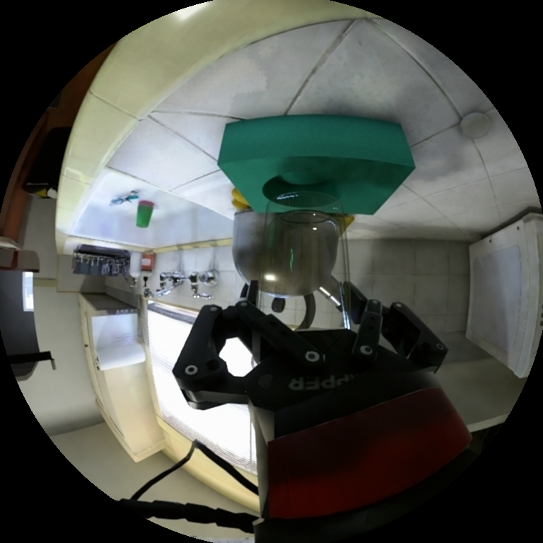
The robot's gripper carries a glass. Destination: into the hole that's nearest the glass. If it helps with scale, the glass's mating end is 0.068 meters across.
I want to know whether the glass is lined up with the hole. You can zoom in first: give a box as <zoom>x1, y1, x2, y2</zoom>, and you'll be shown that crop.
<zoom>150, 130, 400, 380</zoom>
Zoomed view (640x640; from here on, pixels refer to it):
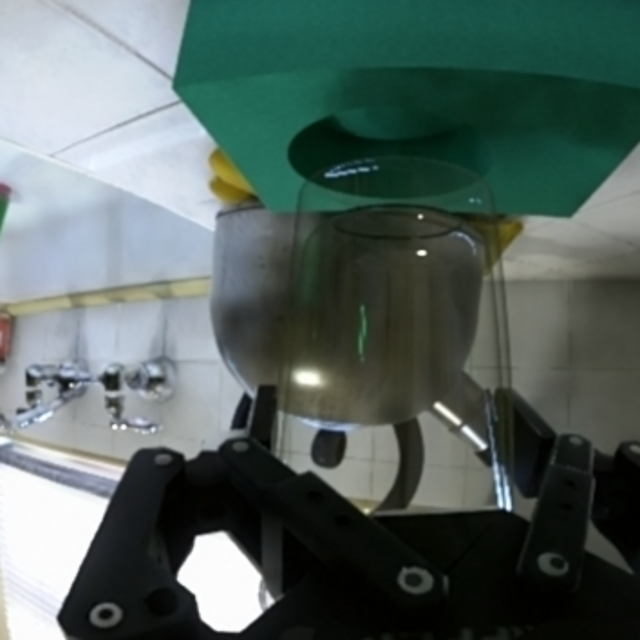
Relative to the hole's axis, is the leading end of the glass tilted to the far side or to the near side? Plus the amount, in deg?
4 degrees to the near side
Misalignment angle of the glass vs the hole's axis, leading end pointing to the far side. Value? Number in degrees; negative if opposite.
-4
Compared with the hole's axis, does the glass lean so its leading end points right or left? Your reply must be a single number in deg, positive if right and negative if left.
-1
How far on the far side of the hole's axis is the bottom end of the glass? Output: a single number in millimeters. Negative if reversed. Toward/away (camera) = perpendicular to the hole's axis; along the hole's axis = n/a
-3.6
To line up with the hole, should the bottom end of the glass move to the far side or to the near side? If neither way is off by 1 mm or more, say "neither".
far side
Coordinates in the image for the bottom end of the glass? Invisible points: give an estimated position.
(395, 187)
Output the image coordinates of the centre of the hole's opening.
(391, 161)
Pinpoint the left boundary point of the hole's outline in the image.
(289, 162)
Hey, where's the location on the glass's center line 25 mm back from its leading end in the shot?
(396, 261)
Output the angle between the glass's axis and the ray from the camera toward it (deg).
71
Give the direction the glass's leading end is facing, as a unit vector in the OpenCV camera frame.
[0.02, -1.00, -0.03]
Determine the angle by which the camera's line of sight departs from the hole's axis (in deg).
64
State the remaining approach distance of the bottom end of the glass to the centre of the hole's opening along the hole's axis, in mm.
11.7 mm
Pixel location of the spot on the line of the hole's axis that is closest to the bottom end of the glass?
(391, 191)
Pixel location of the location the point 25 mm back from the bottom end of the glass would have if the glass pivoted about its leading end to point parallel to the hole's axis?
(395, 260)
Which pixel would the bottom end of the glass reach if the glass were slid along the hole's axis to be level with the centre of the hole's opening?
(395, 156)
